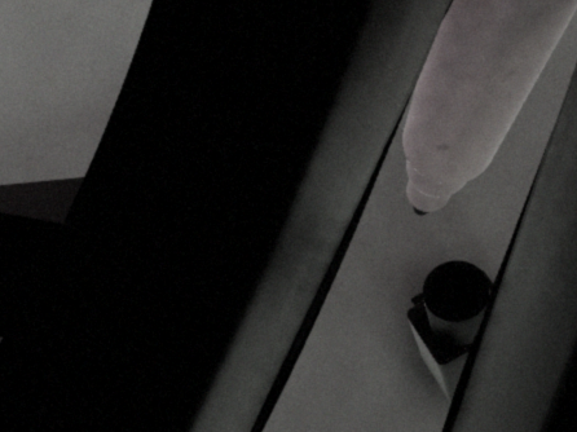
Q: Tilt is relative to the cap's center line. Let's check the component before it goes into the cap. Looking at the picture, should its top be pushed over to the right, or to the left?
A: Left
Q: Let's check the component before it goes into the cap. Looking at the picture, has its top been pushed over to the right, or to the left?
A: Right
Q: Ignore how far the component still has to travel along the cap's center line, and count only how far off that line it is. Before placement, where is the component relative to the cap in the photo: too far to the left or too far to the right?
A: It's too far to the left.
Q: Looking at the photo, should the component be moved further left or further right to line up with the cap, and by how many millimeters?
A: Further right, 2.1 mm
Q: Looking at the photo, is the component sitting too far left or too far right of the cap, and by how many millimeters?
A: Too far left, 2.1 mm
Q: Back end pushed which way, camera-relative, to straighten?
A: Away from the camera.
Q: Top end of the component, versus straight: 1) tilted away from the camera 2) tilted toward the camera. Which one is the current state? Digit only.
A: 2
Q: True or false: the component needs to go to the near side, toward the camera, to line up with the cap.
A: True
